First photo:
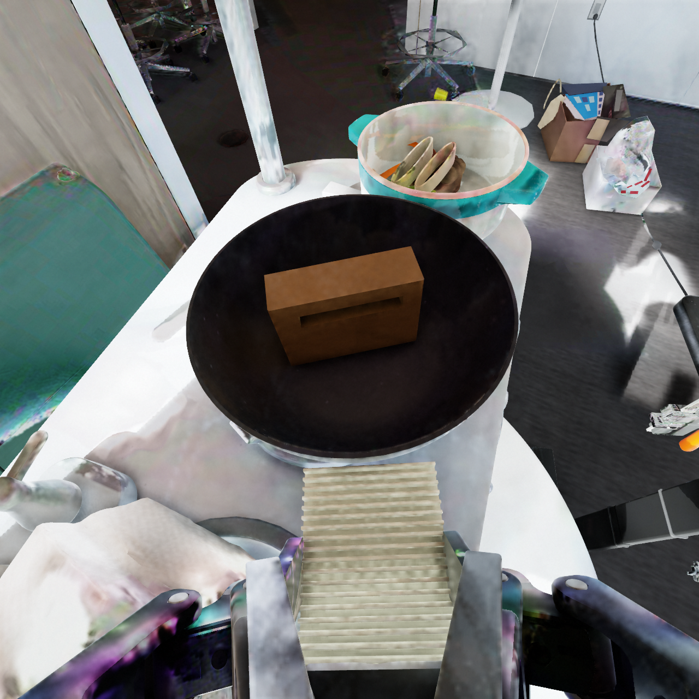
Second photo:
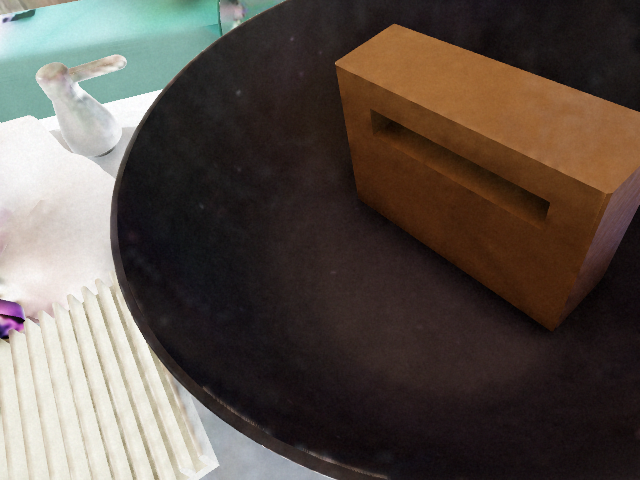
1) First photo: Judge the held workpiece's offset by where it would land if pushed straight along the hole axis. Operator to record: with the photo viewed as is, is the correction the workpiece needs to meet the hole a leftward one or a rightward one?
Rightward

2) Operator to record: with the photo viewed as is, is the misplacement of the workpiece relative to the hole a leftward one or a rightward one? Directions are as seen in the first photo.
Leftward

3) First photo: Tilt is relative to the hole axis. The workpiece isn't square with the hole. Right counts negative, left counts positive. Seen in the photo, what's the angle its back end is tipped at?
9°
